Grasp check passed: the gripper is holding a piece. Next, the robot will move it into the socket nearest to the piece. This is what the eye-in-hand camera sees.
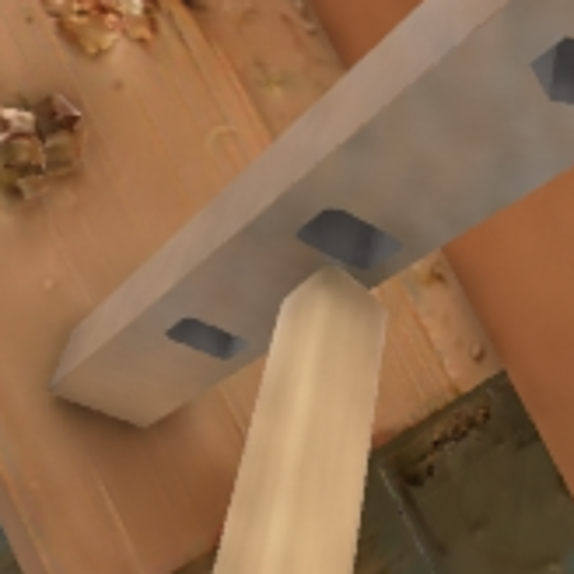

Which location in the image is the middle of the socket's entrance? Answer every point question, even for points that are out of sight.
(348, 240)

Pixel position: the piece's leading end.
(335, 300)

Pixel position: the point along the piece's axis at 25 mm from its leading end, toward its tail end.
(321, 376)

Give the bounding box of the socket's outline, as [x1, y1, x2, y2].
[290, 204, 409, 272]

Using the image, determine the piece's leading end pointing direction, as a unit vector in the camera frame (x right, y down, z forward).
[0.01, -0.53, 0.85]

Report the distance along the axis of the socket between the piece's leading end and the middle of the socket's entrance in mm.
10.0 mm

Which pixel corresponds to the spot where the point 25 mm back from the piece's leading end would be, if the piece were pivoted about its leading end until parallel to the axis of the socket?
(309, 403)

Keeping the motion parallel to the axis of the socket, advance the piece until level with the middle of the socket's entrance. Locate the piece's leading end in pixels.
(345, 263)

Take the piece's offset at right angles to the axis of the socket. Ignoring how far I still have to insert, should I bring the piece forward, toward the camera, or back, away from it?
I should bring it forward.

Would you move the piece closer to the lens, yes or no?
Yes

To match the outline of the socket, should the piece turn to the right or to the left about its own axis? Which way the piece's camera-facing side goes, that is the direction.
Left

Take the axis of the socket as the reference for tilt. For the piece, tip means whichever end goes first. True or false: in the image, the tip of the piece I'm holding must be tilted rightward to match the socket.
True

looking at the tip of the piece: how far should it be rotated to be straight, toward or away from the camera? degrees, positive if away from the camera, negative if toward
-24°
